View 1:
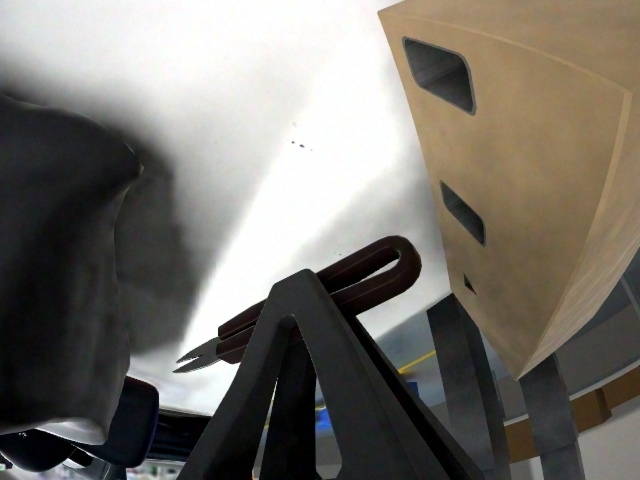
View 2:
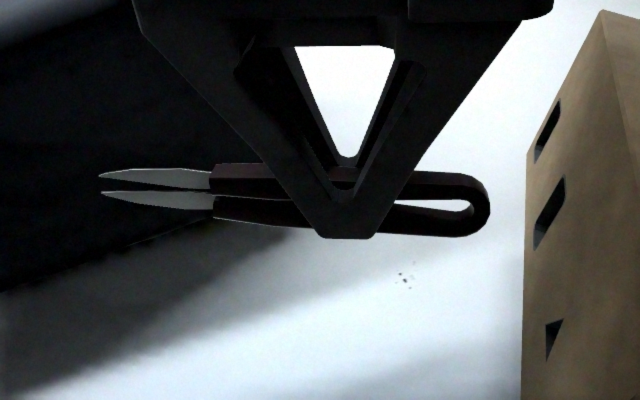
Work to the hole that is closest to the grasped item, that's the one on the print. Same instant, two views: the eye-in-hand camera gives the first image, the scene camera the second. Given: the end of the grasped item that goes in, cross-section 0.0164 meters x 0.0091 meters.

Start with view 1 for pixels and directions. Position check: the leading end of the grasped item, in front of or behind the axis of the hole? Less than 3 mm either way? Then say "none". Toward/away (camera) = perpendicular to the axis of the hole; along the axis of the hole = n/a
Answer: behind

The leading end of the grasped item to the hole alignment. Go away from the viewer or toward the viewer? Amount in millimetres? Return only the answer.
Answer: toward, 4 mm

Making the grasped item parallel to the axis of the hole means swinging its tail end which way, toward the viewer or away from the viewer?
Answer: toward

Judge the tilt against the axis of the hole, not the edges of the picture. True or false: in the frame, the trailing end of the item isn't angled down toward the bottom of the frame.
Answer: True

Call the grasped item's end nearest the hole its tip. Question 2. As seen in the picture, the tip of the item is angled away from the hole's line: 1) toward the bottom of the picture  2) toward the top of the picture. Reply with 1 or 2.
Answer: 1

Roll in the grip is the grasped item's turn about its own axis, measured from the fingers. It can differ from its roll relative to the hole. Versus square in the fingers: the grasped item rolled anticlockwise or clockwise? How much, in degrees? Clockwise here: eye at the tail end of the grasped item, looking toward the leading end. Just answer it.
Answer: anticlockwise, 6.2°

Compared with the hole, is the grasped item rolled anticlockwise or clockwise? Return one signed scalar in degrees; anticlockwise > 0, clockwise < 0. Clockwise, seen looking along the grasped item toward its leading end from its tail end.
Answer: 7.3

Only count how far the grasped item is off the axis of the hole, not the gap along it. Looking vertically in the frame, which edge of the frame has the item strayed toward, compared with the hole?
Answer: The bottom edge

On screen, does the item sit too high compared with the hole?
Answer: No
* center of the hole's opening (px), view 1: (462, 213)
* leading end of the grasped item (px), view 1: (417, 251)
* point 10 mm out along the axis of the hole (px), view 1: (432, 232)
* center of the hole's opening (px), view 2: (548, 213)
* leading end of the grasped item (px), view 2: (489, 207)
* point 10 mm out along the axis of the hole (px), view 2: (511, 201)
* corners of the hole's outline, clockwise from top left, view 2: (563, 173), (565, 200), (534, 251), (534, 224)
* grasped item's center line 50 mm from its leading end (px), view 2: (299, 196)
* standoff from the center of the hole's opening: 16 mm
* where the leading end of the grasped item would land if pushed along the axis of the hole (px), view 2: (547, 226)
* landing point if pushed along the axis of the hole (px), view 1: (462, 222)

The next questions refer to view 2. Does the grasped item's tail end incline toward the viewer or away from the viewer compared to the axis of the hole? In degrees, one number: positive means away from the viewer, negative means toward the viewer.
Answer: -1.2
